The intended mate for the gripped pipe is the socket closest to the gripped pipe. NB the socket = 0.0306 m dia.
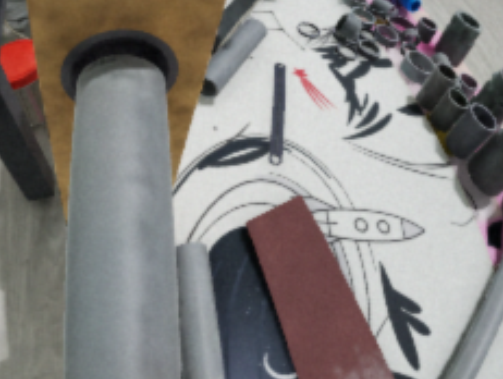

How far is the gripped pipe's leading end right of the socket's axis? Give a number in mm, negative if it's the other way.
0.1
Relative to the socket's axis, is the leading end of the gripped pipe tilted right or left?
Right
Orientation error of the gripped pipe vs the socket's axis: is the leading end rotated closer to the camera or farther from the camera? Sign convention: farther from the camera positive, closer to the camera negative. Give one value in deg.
-1
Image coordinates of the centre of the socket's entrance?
(119, 74)
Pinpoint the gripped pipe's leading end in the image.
(121, 85)
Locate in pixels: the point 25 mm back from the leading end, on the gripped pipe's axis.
(120, 151)
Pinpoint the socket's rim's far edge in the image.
(123, 106)
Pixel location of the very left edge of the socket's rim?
(70, 81)
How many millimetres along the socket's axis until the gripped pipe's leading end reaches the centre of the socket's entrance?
4.8 mm
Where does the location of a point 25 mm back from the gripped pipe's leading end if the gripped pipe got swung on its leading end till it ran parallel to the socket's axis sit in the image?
(129, 149)
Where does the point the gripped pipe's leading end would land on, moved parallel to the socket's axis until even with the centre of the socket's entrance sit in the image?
(119, 74)
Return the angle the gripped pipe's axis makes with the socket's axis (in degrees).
5
